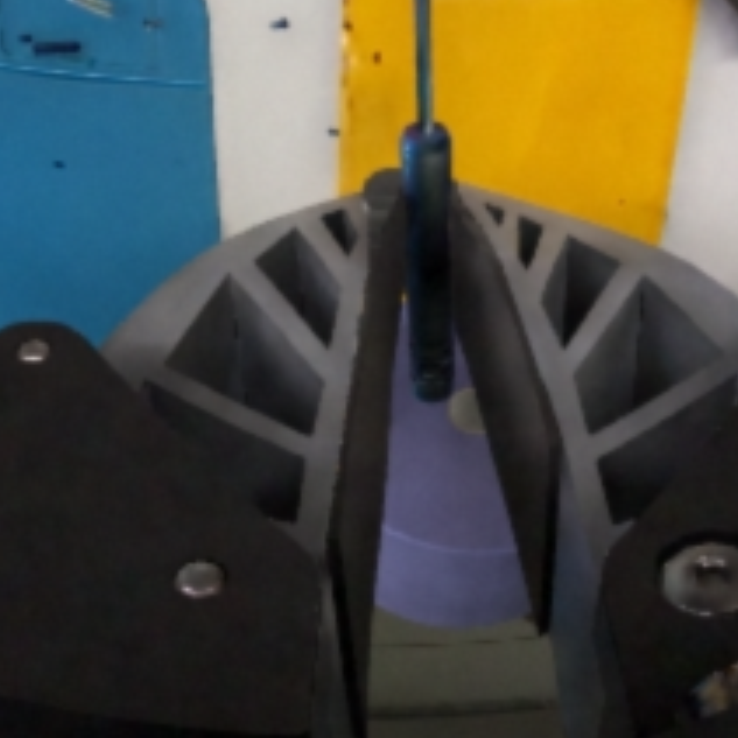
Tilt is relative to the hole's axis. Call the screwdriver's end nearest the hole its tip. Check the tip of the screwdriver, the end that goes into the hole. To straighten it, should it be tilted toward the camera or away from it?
Away from it
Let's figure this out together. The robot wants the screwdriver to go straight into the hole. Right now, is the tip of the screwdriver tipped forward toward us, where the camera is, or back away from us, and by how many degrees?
Forward toward us, 10 degrees.
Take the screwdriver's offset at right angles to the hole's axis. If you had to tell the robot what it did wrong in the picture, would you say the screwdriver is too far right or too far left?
I'd say it's too far left.
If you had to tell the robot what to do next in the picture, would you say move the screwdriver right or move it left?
I'd say move it right.
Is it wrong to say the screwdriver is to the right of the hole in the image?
Yes
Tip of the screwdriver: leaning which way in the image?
Right
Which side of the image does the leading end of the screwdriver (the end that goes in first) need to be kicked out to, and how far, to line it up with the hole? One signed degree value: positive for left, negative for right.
5°
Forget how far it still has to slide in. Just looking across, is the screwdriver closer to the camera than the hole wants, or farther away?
closer
